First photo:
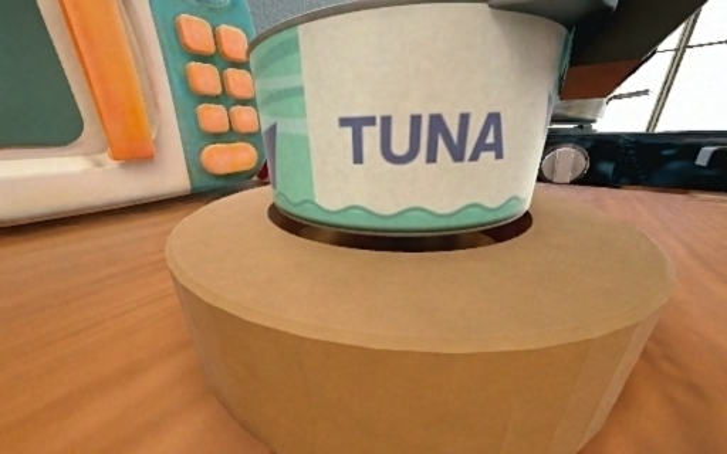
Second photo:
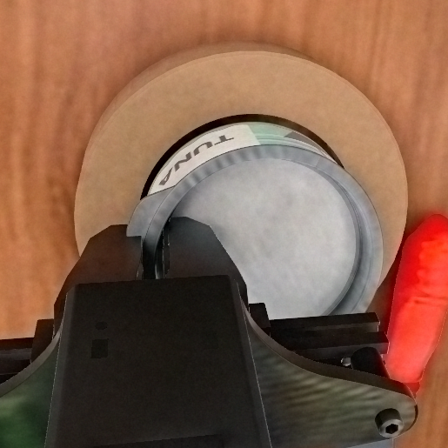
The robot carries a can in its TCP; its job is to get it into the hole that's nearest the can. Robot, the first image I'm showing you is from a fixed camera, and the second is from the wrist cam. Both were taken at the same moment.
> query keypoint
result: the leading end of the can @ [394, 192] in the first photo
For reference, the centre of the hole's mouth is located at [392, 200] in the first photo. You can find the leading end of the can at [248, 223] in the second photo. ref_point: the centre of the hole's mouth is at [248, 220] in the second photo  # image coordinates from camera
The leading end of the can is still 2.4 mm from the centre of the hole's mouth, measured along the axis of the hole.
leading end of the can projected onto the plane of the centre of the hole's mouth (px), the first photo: [393, 200]
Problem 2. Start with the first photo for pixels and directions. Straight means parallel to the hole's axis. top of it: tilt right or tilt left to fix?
right
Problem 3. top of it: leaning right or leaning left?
left
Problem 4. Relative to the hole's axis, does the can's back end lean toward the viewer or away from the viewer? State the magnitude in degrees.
toward, 2°
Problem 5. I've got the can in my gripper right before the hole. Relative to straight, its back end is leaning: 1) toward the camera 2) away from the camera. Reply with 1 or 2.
1
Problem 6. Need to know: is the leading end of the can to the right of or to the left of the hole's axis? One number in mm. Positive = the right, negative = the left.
0.4
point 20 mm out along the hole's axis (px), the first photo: [395, 126]
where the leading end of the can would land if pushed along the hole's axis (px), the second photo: [246, 220]
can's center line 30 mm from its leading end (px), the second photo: [265, 261]
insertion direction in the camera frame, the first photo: [0.00, 0.94, 0.35]
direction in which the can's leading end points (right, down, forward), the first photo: [0.04, 0.92, 0.38]
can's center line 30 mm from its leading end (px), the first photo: [395, 70]
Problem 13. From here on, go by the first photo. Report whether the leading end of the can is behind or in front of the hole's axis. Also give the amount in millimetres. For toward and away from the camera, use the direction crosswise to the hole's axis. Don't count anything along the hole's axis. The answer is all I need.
in front, 0.2 mm
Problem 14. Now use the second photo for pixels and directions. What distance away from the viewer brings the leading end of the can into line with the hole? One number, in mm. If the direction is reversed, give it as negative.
0.1
